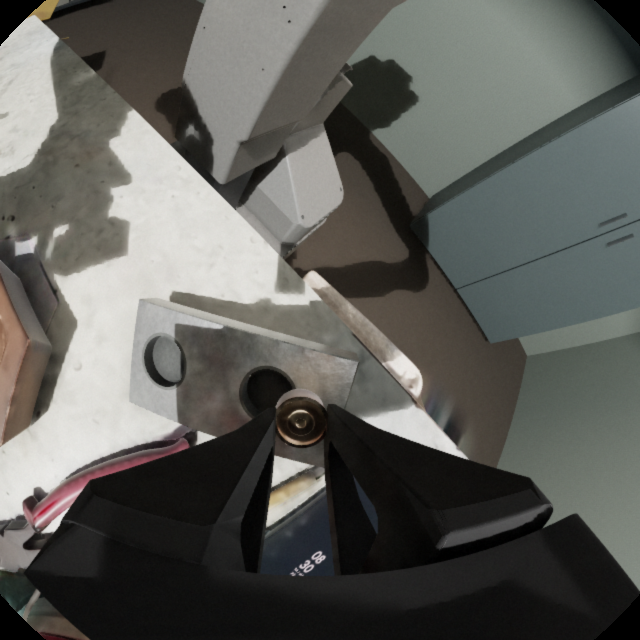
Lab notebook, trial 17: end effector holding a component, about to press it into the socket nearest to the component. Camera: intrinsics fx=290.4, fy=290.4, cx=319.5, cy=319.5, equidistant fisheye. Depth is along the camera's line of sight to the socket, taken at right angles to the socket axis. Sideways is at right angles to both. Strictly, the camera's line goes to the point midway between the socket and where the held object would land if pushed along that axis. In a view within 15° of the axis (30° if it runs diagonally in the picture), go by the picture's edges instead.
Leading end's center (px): [300, 413]
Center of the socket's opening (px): [267, 396]
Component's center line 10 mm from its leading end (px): [300, 423]
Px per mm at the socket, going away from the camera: 2.1
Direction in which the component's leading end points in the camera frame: [-0.06, -0.08, 1.00]
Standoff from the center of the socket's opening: 15.5 mm
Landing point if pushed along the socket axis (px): [303, 398]
